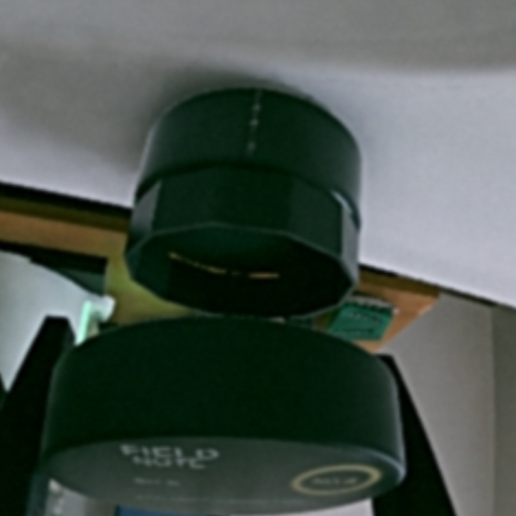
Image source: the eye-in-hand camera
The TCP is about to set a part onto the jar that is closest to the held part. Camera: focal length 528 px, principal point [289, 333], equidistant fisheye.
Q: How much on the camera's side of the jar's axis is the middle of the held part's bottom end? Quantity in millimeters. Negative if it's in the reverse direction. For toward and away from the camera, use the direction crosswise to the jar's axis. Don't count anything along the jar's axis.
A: 25.3
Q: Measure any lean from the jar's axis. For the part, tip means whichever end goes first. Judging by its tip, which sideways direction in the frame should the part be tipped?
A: Right
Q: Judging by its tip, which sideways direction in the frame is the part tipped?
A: Left
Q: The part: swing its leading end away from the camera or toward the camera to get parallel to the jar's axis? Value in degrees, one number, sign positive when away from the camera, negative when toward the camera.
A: -12
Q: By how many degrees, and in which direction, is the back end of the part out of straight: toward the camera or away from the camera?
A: 12°, toward the camera
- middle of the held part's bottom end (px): [223, 400]
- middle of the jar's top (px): [238, 281]
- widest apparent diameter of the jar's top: 231 px
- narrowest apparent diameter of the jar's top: 92 px
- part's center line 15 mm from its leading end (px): [222, 468]
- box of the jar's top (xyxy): [124, 225, 354, 320]
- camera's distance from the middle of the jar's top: 14.9 cm
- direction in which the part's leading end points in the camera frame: [-0.03, -0.88, 0.48]
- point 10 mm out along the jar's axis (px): [234, 315]
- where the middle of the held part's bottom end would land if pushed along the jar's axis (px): [241, 241]
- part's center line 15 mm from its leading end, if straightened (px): [217, 469]
